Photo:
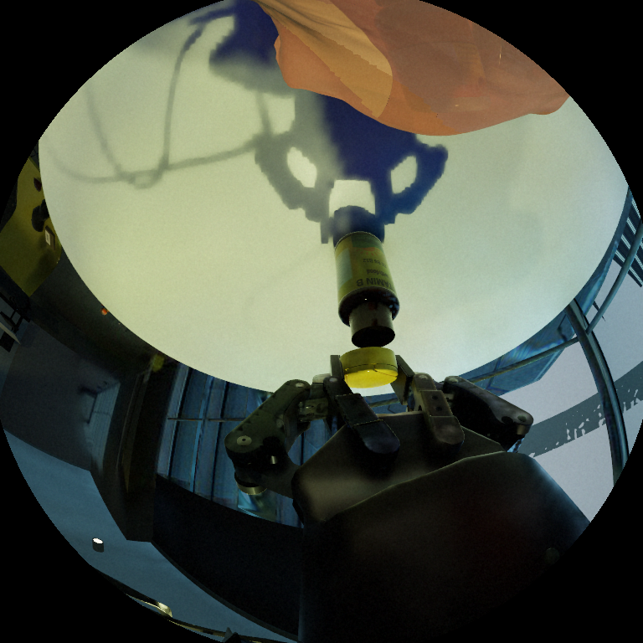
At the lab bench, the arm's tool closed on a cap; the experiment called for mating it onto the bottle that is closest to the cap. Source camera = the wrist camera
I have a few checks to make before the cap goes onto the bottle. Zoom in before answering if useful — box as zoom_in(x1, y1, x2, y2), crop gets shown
zoom_in(300, 300, 420, 420)
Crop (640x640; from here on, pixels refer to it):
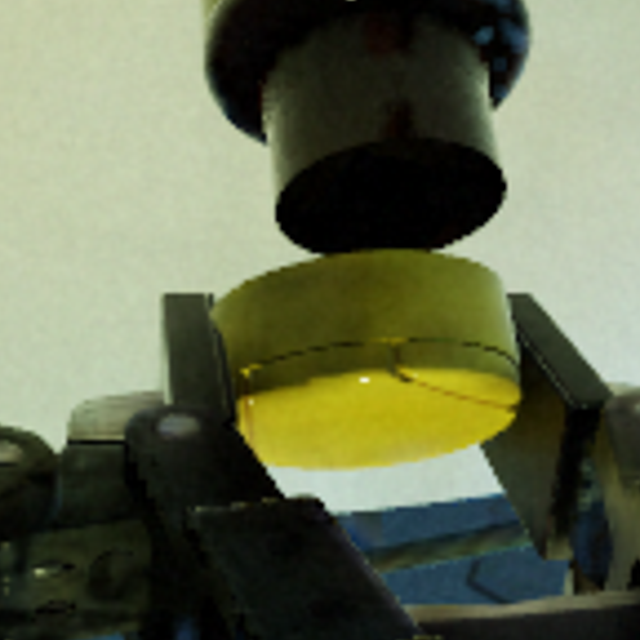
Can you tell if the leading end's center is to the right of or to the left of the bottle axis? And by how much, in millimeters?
Left, 6.1 mm
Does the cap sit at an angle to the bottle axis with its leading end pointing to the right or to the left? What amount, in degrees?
Right, 1 degree
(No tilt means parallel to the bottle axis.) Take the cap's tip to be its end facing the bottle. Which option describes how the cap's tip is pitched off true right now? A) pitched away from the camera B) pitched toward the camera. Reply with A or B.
B
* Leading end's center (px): (358, 311)
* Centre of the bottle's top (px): (390, 205)
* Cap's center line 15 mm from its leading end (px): (368, 420)
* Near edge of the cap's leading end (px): (348, 253)
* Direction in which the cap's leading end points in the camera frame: [-0.01, -0.86, 0.51]
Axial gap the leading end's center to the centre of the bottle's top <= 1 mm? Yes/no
No
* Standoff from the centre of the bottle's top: 14.7 mm
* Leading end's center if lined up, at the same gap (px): (403, 300)
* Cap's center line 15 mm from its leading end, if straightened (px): (369, 417)
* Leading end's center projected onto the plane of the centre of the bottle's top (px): (347, 216)
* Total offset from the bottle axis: 6.3 mm
